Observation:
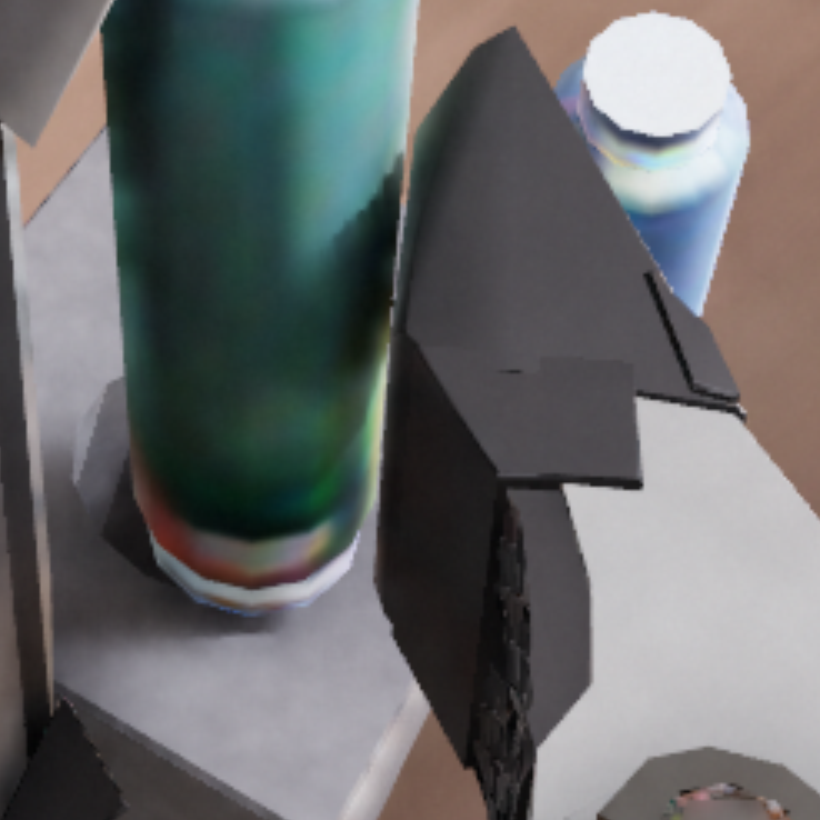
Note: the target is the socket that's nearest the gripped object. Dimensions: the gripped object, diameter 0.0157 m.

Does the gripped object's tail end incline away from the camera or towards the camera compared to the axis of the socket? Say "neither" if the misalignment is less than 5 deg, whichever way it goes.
Towards
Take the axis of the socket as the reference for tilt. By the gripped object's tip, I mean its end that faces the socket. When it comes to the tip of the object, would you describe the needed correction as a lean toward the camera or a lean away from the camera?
Toward
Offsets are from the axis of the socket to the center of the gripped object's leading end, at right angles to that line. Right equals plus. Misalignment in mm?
3.5 mm
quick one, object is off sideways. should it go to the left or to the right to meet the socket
to the left
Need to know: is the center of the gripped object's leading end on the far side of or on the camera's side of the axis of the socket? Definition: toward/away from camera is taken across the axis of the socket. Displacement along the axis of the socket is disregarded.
Camera's side
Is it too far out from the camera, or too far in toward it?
Too far in toward the camera, 4.4 mm.
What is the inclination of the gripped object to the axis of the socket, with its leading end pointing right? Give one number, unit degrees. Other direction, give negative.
10
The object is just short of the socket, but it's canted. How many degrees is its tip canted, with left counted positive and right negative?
-10°
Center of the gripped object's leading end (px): (253, 517)
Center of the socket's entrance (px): (213, 473)
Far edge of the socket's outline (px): (255, 368)
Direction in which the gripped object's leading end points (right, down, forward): [0.05, 0.62, 0.79]
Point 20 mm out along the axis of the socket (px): (280, 294)
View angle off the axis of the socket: 36 deg
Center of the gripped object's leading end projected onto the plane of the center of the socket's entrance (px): (243, 542)
